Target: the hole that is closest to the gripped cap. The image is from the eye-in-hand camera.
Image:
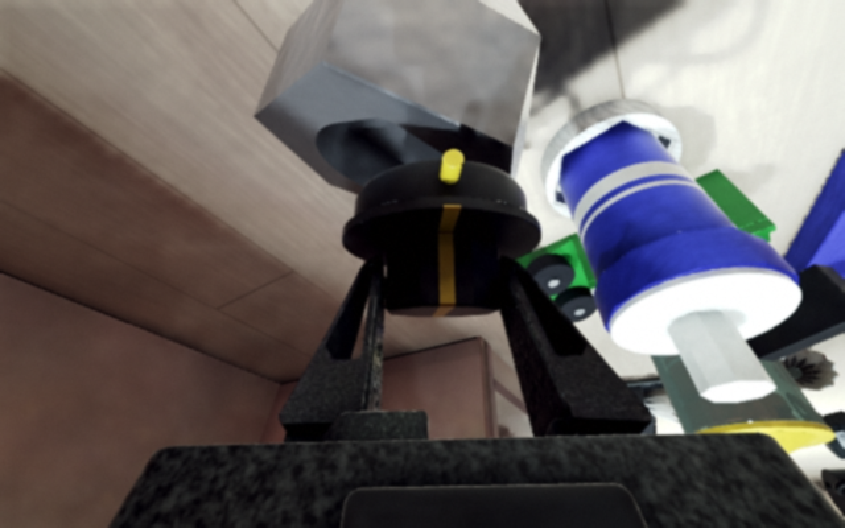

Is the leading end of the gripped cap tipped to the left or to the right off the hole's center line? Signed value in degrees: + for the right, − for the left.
-15
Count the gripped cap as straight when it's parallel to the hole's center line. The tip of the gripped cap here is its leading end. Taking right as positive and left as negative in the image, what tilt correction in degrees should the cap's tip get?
15°
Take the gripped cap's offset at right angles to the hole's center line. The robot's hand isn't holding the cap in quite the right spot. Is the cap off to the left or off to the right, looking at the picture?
It's off to the right.
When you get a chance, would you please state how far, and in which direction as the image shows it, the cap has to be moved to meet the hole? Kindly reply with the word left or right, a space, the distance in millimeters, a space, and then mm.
left 25 mm
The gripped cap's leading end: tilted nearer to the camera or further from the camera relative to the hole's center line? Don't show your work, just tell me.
Further
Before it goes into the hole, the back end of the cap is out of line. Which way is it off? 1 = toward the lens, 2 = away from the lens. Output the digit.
1
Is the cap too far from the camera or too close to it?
Too close to the camera, by 29 mm.
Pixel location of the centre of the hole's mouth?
(392,172)
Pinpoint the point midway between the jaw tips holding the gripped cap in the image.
(440,265)
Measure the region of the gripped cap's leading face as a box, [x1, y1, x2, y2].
[358, 157, 522, 231]
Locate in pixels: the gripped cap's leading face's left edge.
(358,197)
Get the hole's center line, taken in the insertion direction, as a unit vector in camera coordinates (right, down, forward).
[0.27, -0.95, 0.15]
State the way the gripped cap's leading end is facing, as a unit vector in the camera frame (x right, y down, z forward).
[0.00, -0.97, 0.25]
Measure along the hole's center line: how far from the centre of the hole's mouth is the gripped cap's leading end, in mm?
19 mm
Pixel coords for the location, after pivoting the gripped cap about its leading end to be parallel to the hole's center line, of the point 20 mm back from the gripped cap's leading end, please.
(426,248)
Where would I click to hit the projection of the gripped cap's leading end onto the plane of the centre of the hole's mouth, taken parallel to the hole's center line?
(450,162)
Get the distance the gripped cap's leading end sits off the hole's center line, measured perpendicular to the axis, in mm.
38
